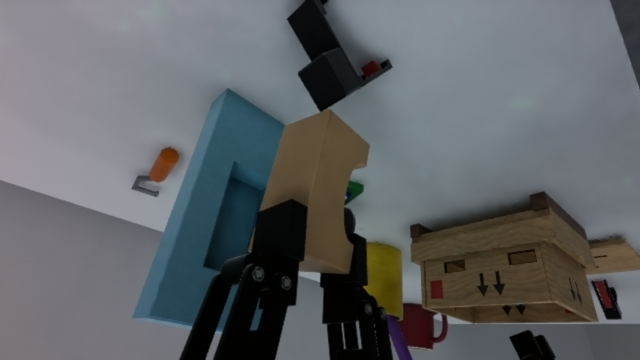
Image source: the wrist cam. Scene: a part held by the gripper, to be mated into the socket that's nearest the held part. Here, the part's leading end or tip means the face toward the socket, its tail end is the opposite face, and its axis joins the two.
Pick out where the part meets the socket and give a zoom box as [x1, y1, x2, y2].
[150, 110, 400, 360]
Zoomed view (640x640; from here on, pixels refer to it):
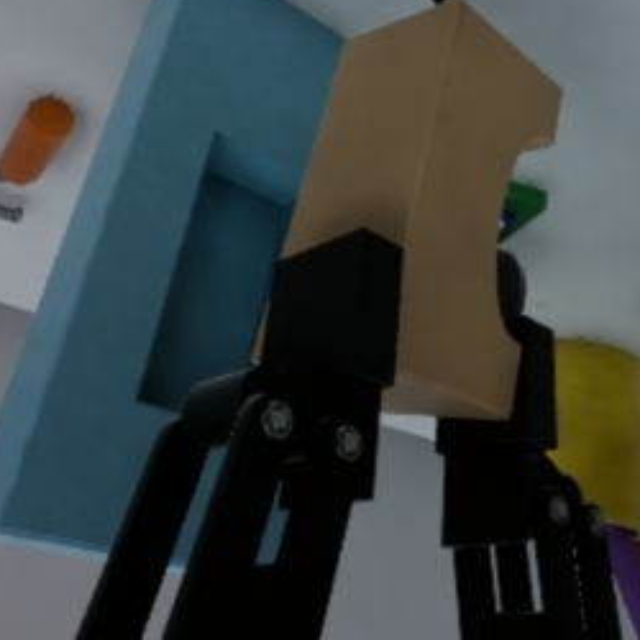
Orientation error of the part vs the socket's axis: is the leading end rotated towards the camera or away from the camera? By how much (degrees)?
0°
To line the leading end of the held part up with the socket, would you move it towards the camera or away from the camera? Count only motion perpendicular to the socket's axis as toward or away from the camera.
away
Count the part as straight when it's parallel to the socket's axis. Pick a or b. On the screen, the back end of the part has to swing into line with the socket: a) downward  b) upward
b
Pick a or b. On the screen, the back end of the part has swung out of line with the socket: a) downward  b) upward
a
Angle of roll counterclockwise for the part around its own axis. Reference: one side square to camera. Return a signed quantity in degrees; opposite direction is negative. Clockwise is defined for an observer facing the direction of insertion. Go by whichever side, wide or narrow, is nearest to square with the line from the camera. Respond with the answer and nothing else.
-31
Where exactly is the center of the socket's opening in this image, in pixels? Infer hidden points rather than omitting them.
(241, 279)
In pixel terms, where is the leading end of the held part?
(361, 223)
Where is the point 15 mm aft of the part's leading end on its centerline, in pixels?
(422, 213)
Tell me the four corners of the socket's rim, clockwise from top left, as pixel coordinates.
(214, 129), (323, 186), (270, 441), (134, 400)
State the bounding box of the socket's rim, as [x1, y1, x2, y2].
[134, 129, 323, 441]
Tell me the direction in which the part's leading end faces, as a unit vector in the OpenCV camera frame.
[-0.73, 0.15, 0.67]
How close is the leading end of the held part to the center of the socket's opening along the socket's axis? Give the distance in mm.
43 mm
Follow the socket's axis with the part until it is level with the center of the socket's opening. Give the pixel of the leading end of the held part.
(233, 276)
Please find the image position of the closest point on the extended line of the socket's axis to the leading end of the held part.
(370, 228)
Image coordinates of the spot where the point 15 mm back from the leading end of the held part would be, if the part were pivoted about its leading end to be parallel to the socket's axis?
(418, 200)
